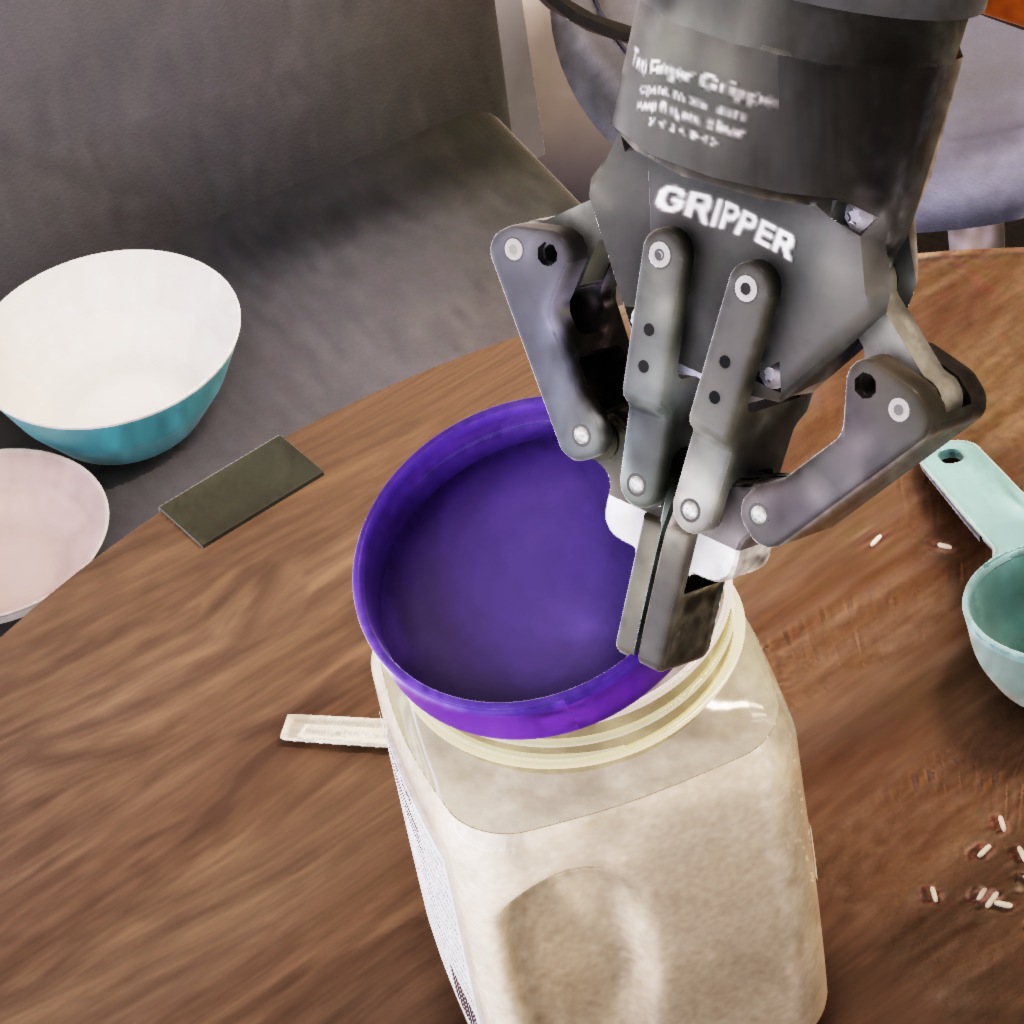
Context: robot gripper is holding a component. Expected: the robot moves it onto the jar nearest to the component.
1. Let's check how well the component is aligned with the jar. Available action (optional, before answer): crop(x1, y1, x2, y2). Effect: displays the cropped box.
crop(310, 250, 870, 810)
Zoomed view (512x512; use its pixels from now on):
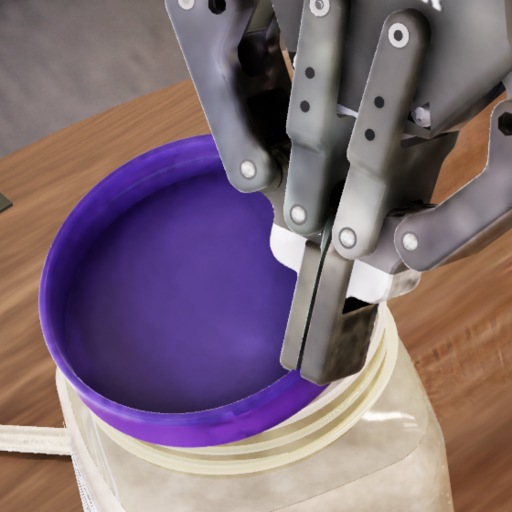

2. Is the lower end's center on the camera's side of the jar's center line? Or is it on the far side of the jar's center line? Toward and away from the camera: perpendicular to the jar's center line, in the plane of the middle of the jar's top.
Camera's side

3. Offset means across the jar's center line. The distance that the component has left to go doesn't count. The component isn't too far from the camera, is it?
No, it isn't.

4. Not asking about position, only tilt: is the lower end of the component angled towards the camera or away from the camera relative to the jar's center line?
Away

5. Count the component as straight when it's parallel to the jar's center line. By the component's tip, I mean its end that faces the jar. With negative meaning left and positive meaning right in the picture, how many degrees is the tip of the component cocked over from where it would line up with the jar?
10°

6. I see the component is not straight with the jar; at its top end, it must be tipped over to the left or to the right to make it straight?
It must be tipped to the right.
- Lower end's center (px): x=215, y=304
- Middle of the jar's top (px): x=230, y=318
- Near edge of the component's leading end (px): x=244, y=441
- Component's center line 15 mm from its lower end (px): x=199, y=275
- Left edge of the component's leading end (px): x=57, y=350
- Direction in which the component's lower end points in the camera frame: [0.29, 0.55, 0.78]
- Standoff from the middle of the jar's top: 14 mm
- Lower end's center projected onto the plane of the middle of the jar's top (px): x=221, y=339
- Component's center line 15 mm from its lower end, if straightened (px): x=208, y=266
